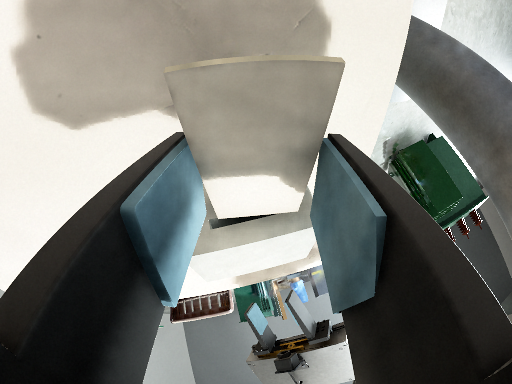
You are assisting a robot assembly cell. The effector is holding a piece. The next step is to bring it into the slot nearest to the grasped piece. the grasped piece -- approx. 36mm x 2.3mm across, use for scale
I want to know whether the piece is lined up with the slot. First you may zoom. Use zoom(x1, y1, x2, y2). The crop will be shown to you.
zoom(110, 10, 380, 280)
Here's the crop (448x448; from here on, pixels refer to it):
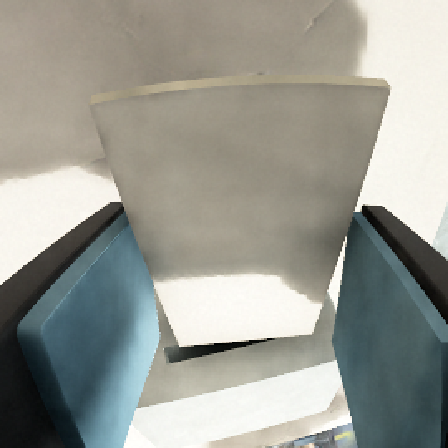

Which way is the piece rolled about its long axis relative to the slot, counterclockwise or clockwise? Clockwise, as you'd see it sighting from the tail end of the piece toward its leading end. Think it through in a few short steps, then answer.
Across its leading end, its midline runs from (179, 342) to (310, 330)
Matched to the slot, that would run from (180, 352) to (308, 321)
So it's rolled about 9° clockwise
So: Clockwise

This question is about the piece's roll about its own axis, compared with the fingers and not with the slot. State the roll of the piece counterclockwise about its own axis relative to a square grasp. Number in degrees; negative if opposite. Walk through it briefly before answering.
Across its leading end, its midline runs from (179, 342) to (310, 330)
Square in the fingers, that would run from (179, 335) to (311, 337)
So it's rolled about 7° counterclockwise
So: 7

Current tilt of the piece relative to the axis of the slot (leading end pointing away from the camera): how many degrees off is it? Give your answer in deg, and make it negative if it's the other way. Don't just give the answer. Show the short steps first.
Leading end at (245, 336)
50 mm back along its center line: (244, 207)
If it were straight, that would be at (241, 188)
The difference has a component of 18.0 px toward the camera
At about 3.98 px/mm, that's 18.0 / 3.98 = 4.5 mm
Its tail end leans asin(4.5 / 50) = 5° that way, so its leading end points away from the camera
So: 5

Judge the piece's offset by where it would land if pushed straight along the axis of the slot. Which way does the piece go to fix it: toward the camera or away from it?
Away from the camera, 1.4 mm.

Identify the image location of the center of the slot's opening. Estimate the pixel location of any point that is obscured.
(232, 340)

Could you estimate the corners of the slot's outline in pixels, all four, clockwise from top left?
(163, 347), (294, 317), (300, 332), (166, 364)

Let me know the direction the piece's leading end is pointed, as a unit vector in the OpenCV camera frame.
[0.01, 0.48, 0.88]

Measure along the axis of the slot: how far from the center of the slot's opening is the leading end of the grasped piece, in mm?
4.5 mm

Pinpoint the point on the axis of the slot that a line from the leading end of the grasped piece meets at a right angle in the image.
(231, 333)

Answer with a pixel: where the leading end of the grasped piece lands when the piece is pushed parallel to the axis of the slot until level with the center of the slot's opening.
(245, 344)
